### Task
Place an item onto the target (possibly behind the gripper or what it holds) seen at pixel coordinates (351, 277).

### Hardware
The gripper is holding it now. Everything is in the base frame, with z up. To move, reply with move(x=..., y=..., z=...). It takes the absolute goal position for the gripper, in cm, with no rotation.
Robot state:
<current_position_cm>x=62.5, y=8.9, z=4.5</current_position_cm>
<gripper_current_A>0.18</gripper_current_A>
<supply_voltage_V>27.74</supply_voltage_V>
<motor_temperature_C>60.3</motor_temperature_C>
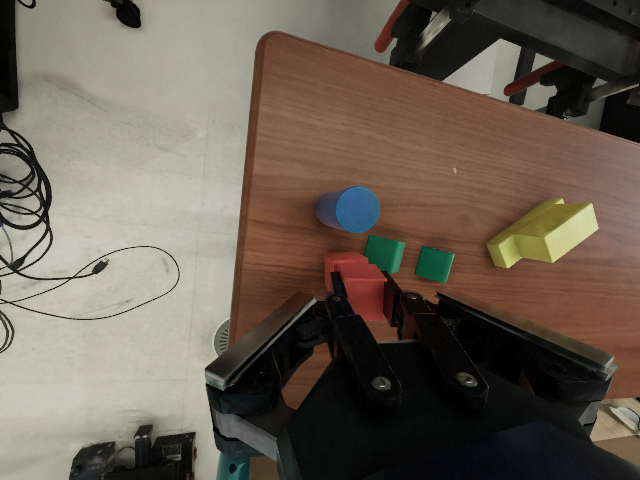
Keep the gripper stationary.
move(x=62.5, y=8.9, z=4.5)
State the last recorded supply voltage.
27.74 V
